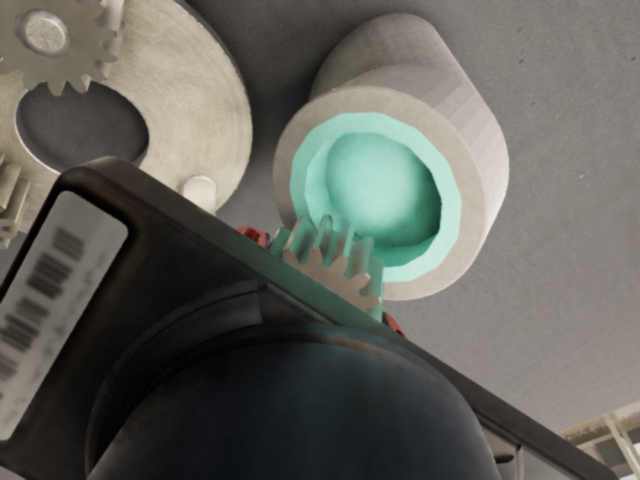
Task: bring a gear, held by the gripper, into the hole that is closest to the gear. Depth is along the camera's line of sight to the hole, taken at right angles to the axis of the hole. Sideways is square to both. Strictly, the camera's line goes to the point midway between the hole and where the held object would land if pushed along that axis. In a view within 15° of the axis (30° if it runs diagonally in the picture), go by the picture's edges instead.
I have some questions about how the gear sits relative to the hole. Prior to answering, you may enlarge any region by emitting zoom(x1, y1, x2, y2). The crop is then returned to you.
zoom(160, 60, 490, 390)
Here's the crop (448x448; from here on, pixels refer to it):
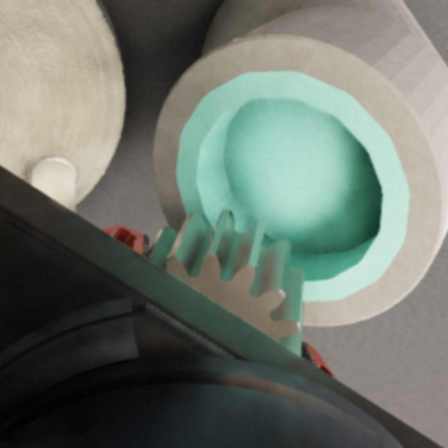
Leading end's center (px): (221, 285)
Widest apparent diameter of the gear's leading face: 165 px
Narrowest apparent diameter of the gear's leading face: 144 px
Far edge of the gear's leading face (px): (176, 339)
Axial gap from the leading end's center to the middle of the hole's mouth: 10 mm
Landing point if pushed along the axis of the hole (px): (238, 267)
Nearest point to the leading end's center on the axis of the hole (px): (267, 211)
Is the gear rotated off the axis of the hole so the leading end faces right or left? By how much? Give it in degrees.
13° left
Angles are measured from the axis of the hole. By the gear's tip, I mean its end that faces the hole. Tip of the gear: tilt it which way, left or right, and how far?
13° to the right
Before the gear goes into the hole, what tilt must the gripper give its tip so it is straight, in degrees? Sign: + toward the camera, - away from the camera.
+16°
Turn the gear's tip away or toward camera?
toward
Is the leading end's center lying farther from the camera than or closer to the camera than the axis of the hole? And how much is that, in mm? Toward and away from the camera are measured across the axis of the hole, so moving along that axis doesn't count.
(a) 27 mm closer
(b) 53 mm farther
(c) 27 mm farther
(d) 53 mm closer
c
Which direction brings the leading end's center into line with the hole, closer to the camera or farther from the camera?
Closer
